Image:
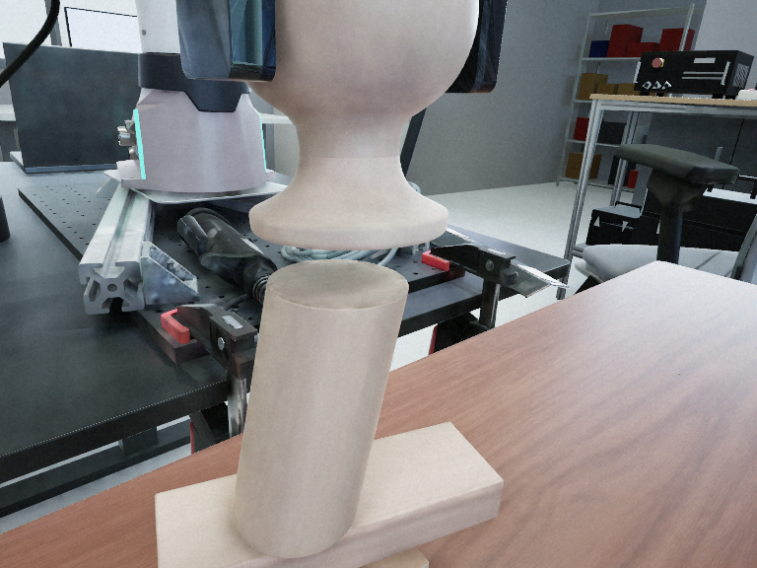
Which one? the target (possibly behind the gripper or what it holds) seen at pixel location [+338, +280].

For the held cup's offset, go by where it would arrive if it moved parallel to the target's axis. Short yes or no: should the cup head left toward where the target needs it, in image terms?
Yes
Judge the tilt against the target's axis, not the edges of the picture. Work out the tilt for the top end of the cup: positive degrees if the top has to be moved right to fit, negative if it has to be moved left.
+2°
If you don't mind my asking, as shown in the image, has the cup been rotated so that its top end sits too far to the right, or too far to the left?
Its top end sits 2° too far to the left.
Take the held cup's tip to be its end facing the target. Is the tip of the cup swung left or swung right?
It's swung right.
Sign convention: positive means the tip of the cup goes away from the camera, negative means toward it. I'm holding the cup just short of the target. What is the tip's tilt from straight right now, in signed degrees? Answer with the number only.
-3
